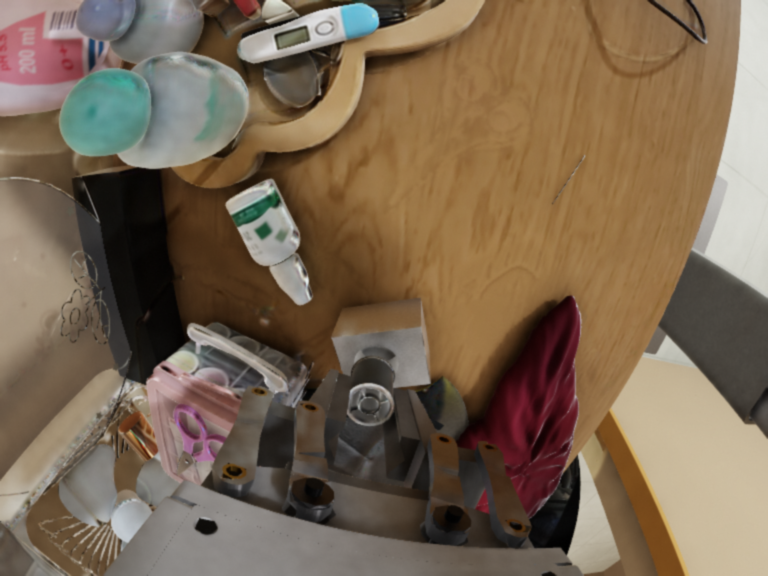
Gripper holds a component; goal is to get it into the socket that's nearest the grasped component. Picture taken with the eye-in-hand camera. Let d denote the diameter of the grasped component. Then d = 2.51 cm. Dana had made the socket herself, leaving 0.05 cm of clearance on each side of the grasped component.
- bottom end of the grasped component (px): (372, 375)
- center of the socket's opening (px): (376, 363)
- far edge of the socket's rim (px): (373, 380)
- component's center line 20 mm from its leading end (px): (370, 392)
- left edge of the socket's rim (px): (354, 359)
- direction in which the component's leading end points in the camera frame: [0.02, -0.22, 0.98]
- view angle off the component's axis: 27°
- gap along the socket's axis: 10.8 mm
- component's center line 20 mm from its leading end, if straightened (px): (368, 399)
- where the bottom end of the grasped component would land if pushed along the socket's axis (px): (374, 364)

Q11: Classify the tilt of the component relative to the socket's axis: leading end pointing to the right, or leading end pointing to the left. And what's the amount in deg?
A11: 1° left

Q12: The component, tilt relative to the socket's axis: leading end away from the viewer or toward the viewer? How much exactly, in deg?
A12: 12° away
